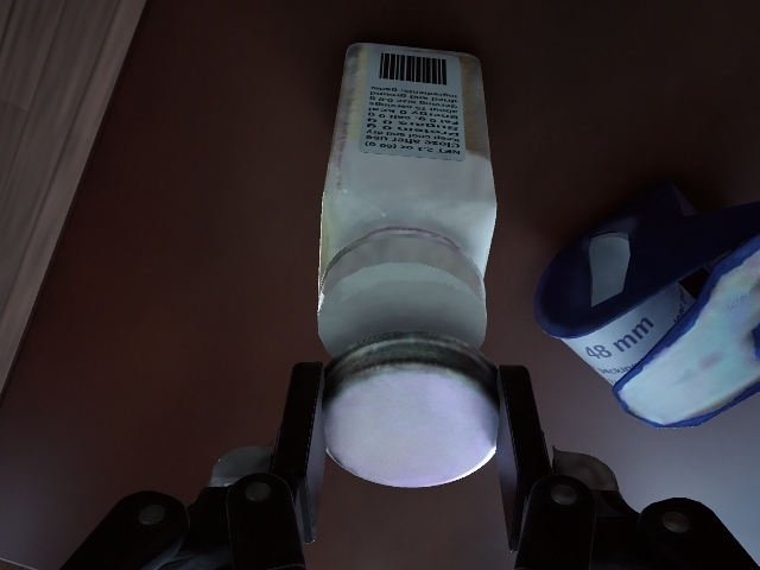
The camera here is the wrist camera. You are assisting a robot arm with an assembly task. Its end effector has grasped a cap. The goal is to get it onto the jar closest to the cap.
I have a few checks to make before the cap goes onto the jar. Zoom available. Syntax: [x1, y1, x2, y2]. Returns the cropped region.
[200, 180, 590, 570]
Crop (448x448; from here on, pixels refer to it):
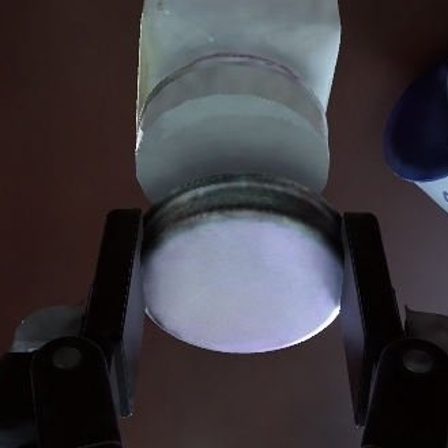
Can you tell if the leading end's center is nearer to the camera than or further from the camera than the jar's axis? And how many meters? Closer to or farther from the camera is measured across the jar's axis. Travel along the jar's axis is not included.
0.018 m further
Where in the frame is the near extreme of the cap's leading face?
(243, 169)
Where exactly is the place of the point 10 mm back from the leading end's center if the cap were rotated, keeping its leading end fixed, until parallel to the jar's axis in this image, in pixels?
(241, 287)
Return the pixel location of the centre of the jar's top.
(231, 169)
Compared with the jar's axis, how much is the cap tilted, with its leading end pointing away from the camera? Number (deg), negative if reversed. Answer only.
+1
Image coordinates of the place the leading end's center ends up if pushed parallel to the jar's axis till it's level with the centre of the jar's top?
(242, 232)
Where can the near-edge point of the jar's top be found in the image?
(232, 93)
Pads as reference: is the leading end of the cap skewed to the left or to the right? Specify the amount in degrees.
0 deg
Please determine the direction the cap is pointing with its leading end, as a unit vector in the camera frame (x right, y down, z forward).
[0.03, -0.64, 0.77]
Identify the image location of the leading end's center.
(242, 249)
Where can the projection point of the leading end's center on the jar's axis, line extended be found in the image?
(231, 186)
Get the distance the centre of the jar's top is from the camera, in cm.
19.0 cm
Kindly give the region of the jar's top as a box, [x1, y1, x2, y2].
[135, 93, 330, 236]
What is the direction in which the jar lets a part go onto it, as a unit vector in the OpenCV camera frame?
[0.04, -0.65, 0.76]
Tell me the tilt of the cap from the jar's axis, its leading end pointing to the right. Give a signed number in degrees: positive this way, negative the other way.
0
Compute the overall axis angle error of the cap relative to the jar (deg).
1
